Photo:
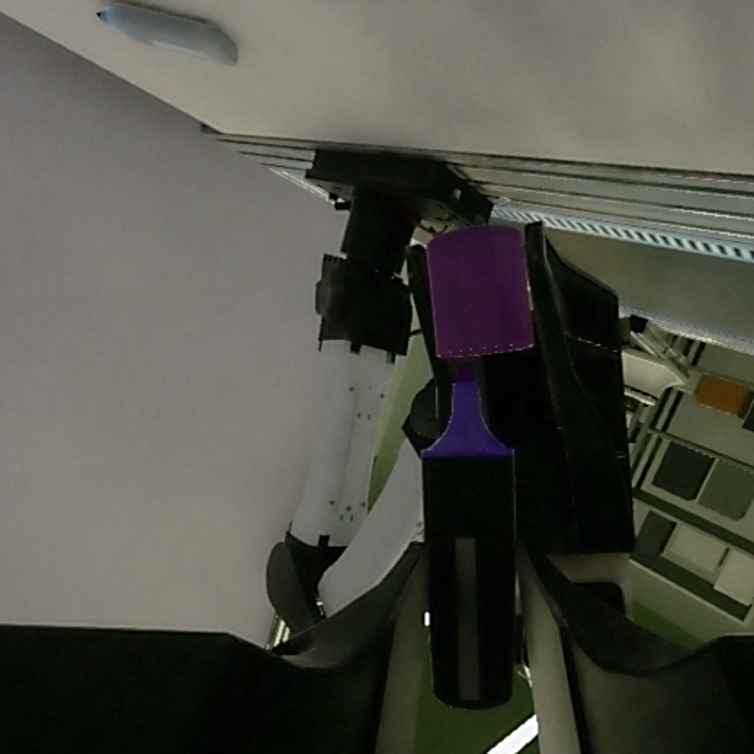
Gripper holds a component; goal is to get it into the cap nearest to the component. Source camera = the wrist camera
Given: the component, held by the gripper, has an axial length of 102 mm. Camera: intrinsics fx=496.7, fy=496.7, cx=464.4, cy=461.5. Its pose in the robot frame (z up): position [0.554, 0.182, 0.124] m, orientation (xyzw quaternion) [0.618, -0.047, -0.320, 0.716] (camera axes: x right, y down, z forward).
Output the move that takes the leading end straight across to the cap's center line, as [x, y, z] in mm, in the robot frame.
[8.2, 4.0, -3.4]
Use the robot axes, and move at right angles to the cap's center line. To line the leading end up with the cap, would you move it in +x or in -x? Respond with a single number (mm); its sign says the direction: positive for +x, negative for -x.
+8.2
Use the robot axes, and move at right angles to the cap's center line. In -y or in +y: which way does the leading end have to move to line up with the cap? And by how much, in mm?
+y, 4.0 mm
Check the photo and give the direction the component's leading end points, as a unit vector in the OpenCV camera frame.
[-0.02, -1.00, -0.04]
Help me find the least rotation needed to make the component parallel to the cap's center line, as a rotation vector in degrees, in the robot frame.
[5, 2, -2]
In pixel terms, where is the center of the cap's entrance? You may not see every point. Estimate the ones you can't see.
(485, 351)
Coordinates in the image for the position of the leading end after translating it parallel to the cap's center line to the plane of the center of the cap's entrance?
(465, 356)
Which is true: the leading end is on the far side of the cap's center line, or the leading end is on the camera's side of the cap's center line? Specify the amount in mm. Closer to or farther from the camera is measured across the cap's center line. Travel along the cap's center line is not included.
Unclear from this view: probably between 1.0 mm to the camera's side and 14.0 mm to the far side. A closer look or another angle would help.
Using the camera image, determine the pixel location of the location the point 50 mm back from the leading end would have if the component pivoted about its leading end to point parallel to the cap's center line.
(482, 527)
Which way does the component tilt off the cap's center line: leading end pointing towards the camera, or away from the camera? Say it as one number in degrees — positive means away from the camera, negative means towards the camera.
+4
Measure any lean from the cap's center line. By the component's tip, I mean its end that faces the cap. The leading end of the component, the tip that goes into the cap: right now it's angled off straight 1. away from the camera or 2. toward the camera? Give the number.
1
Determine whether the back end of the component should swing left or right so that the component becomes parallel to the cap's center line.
Right
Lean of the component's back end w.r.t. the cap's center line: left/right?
Left
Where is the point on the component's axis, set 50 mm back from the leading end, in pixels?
(469, 530)
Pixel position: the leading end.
(465, 360)
